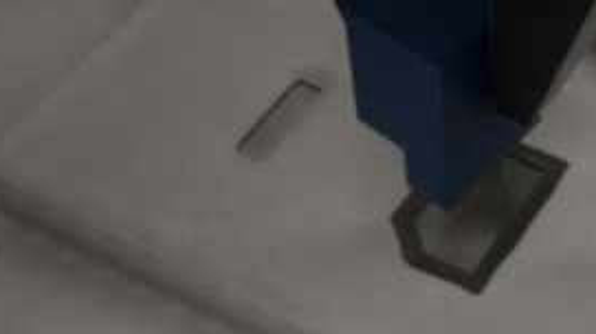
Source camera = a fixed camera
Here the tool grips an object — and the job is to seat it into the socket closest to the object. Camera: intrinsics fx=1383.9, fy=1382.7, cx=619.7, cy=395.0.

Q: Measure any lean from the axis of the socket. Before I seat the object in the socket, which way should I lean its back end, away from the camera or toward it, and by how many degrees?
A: Away from the camera, by 3.0 degrees.
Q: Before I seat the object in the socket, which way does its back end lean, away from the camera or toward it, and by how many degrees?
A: Toward the camera, by 3.0 degrees.
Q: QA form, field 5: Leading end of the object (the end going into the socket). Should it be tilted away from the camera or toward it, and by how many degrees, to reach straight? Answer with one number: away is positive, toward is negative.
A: -3.0°
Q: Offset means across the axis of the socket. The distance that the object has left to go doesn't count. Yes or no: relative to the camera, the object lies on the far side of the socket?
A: No
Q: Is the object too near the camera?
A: Yes
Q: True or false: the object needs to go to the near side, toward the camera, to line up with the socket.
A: False
